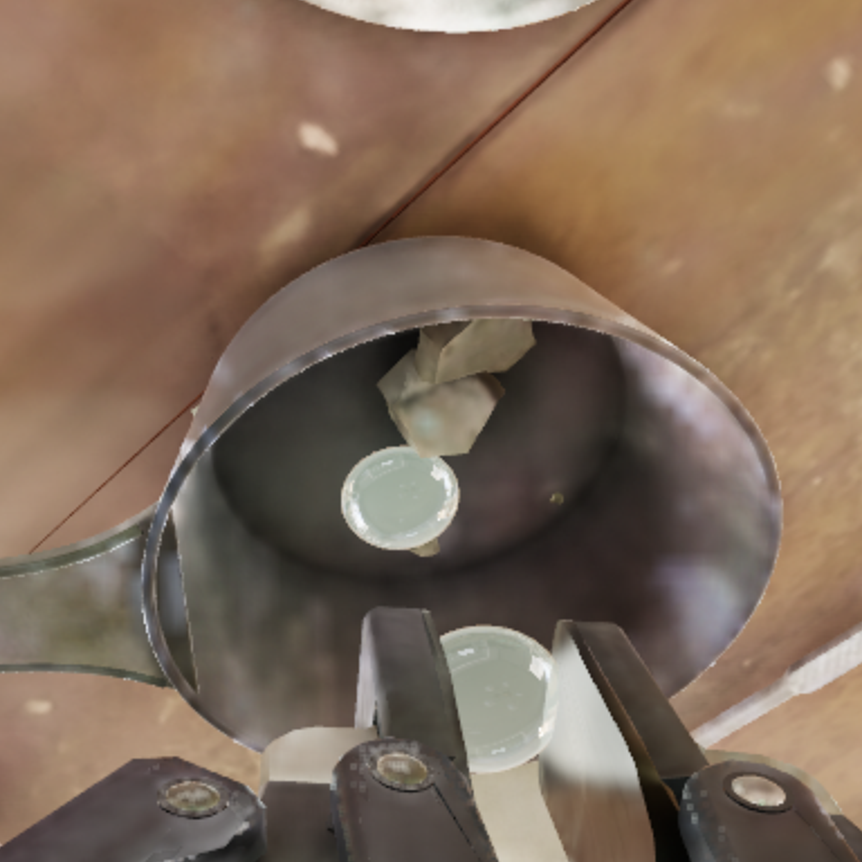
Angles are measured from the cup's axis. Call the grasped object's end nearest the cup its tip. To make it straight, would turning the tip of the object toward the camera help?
Yes
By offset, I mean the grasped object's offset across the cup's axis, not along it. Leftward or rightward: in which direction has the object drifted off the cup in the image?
Leftward
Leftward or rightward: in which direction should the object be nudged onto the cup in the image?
Rightward
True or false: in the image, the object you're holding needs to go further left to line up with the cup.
False
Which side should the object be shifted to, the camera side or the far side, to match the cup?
The far side, 10.3 mm.
